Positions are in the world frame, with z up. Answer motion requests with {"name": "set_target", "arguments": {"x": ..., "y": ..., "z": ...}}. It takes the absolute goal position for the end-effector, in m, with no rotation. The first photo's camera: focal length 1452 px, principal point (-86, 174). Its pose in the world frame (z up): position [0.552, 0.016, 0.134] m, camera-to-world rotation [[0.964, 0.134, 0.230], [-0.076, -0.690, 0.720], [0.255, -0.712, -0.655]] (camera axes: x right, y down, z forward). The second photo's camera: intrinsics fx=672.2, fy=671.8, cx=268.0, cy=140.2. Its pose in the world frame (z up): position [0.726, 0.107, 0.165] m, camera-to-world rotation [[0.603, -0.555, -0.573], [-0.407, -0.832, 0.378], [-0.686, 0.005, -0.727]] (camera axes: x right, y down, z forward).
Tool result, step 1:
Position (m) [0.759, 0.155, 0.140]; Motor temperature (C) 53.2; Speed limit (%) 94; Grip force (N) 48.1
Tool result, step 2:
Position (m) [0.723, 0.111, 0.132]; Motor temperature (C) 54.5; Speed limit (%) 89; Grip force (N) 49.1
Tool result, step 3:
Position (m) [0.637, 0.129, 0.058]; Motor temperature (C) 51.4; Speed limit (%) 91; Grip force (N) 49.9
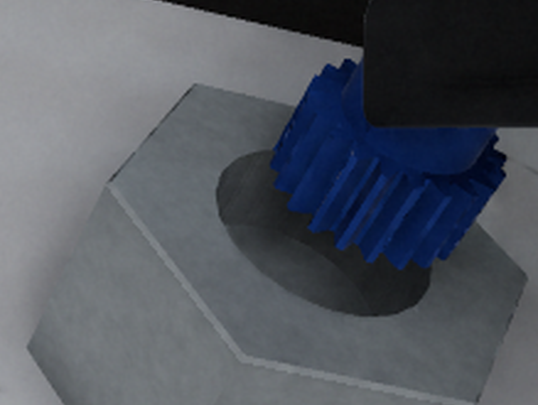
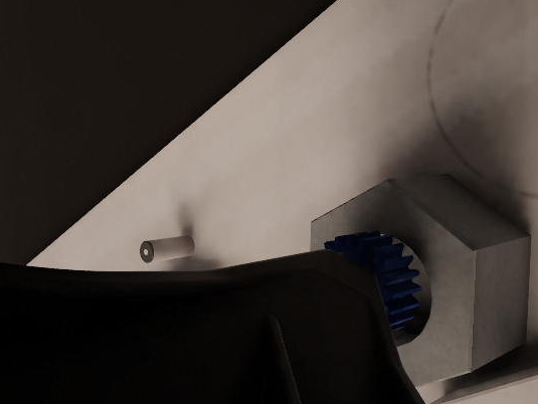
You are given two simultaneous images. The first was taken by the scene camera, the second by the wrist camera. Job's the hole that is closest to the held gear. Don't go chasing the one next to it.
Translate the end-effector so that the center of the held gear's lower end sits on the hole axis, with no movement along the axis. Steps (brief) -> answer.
Now at [0.637, 0.129, 0.058]
Move by [-0.003, -0.001, 0.000]
x: 0.637 - 0.003 = 0.634
y: 0.129 - 0.001 = 0.128
z: 0.058 + 0.000 = 0.058
=> {"name": "set_target", "arguments": {"x": 0.634, "y": 0.128, "z": 0.058}}
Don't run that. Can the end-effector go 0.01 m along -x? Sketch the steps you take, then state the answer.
Now at [0.637, 0.129, 0.058]
Move by [-0.010, 0.000, 0.000]
x: 0.637 - 0.010 = 0.627
y: 0.129 + 0.000 = 0.129
z: 0.058 + 0.000 = 0.058
=> {"name": "set_target", "arguments": {"x": 0.627, "y": 0.129, "z": 0.058}}
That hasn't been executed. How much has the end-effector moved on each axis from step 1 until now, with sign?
[-0.122, -0.026, -0.082]
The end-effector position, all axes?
[0.637, 0.129, 0.058]
